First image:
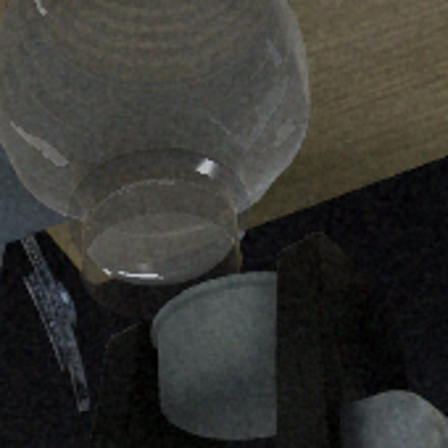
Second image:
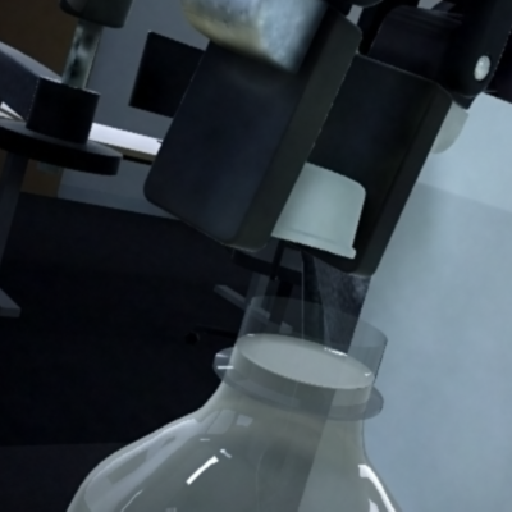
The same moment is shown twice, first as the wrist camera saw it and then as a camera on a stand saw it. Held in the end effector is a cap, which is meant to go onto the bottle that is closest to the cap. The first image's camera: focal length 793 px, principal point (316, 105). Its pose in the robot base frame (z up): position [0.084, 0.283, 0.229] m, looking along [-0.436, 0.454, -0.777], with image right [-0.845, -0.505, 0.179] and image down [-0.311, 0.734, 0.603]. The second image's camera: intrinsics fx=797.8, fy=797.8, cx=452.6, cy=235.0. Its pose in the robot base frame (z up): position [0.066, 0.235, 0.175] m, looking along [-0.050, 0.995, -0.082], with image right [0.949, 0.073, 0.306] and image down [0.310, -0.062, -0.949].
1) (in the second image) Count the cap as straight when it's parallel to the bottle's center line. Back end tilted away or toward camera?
away
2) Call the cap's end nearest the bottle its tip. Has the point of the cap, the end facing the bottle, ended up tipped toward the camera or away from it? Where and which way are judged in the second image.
Toward the camera
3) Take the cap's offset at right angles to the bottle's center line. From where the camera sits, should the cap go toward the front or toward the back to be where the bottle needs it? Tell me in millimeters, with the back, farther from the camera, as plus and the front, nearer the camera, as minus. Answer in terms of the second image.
+3.4 mm
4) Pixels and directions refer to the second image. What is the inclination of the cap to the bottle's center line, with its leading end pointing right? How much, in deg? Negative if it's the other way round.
0.5
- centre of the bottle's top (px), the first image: (161, 234)
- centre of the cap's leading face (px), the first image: (249, 323)
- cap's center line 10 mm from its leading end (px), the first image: (255, 387)
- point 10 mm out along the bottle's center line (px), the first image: (163, 281)
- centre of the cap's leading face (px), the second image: (271, 235)
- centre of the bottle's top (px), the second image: (306, 359)
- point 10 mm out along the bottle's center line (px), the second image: (323, 306)
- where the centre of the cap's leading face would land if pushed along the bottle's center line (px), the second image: (237, 346)
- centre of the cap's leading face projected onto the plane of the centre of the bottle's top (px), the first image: (236, 227)
